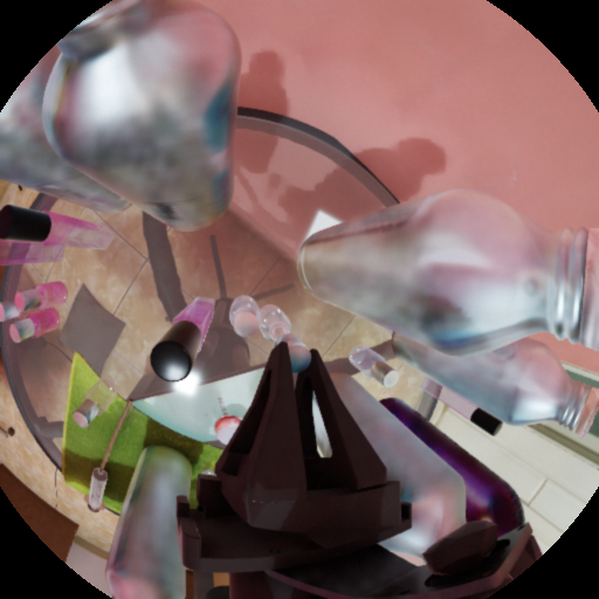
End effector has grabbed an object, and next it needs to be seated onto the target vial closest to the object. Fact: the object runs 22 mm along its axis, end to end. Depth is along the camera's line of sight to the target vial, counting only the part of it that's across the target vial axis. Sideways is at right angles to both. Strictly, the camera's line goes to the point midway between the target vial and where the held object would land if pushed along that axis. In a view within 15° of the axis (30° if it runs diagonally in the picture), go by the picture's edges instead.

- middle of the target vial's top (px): [280, 333]
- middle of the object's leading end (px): [287, 346]
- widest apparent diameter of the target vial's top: 18 px
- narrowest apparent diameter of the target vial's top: 16 px
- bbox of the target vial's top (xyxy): [271, 324, 288, 341]
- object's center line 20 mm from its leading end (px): [296, 358]
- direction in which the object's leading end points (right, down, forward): [-0.26, -0.13, 0.96]
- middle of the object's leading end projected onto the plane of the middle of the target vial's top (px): [282, 337]
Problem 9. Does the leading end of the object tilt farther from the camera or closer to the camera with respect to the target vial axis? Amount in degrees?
farther, 1 degree
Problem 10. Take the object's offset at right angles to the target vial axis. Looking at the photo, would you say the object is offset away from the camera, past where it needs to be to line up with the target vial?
Yes
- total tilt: 1 degree
